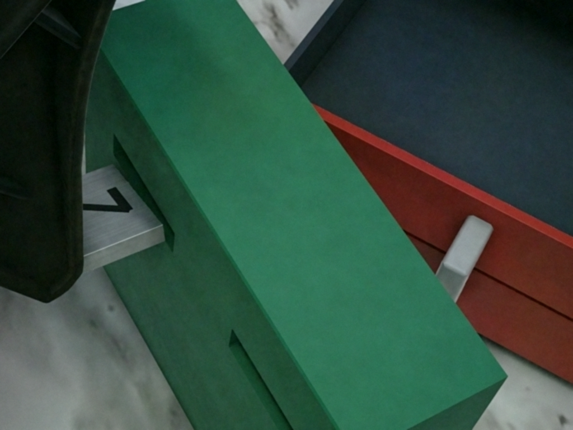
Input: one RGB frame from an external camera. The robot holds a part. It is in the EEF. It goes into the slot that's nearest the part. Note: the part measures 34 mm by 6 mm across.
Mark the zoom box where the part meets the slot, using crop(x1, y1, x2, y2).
crop(0, 20, 260, 280)
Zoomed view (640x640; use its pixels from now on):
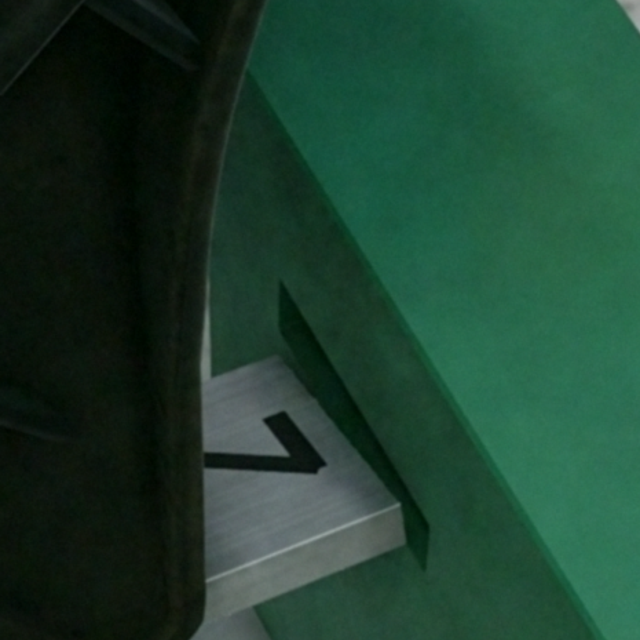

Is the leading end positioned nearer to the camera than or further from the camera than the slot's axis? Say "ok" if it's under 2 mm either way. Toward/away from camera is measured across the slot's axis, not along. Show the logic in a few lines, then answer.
Leading end at (341, 445), slot at (351, 423)
Gap along the axis ≈ 0.5 mm
Pushed straight in, it lands at (345, 444)
Its miss has a component of 13.1 px further from the camera
Scale that way ≈ 2.39 px/mm
Offset = 13.1 / 2.39 = 5.5 mm
Answer: Further

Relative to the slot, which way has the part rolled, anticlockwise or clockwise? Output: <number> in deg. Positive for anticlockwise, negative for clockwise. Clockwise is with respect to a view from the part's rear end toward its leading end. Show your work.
Across its leading end, its midline runs from (337, 425) to (344, 465)
Matched to the slot, that would run from (341, 430) to (340, 460)
So it's rolled about 19° anticlockwise
Answer: 19

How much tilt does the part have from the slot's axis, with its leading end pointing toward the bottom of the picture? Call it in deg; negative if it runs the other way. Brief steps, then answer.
Leading end at (341, 445)
10 mm back along its center line: (262, 476)
If it were straight, that would be at (262, 476)
The difference has a component of 0.1 px toward the top of the picture
At about 8.74 px/mm, that's 0.1 / 8.74 = 0.0 mm
Its rear end leans asin(0.0 / 10) = 0° that way
Answer: 0
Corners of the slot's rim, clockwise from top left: (279, 276), (430, 526), (425, 575), (278, 329)
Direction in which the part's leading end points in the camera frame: [0.86, -0.35, 0.37]
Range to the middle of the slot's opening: 31.6 cm
